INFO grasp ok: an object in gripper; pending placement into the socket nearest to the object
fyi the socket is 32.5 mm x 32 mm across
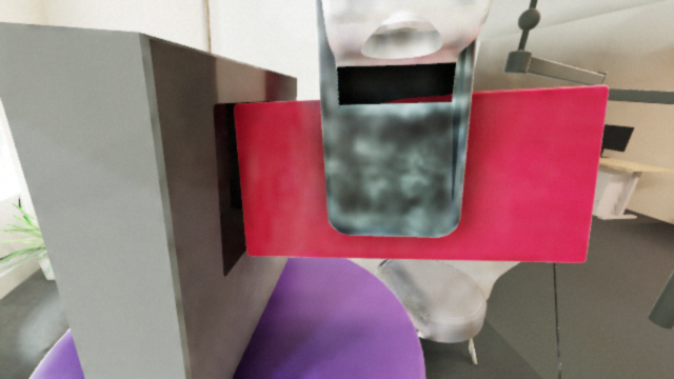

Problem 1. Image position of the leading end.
[268, 174]

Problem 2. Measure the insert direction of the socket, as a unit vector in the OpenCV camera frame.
[-0.99, -0.11, 0.06]

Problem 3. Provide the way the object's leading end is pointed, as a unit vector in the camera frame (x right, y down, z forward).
[-0.99, 0.01, 0.13]

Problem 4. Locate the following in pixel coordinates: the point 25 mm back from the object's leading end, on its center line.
[376, 172]

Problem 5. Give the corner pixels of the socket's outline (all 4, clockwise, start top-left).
[212, 103], [276, 100], [275, 211], [223, 278]

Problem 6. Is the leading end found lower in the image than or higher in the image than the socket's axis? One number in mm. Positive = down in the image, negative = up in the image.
-0.5

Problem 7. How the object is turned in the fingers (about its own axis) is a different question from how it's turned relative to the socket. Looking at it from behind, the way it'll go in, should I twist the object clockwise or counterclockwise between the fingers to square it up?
counterclockwise

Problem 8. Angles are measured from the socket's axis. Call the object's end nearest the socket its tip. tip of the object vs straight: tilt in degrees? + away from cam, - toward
+4°

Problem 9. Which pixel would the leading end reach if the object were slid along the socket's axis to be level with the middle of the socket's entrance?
[257, 173]

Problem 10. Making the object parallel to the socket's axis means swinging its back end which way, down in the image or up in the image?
Down

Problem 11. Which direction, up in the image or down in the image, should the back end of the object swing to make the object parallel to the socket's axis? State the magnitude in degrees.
7° down

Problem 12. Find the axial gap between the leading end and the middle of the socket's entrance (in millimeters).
2.5

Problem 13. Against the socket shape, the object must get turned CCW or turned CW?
CCW

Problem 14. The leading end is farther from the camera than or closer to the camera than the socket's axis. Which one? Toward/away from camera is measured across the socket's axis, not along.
Farther

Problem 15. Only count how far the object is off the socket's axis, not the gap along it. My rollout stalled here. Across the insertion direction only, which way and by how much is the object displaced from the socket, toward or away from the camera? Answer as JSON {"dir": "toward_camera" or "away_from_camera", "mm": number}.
{"dir": "away_from_camera", "mm": 1.9}

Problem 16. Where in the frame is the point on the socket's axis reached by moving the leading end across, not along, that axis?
[265, 176]
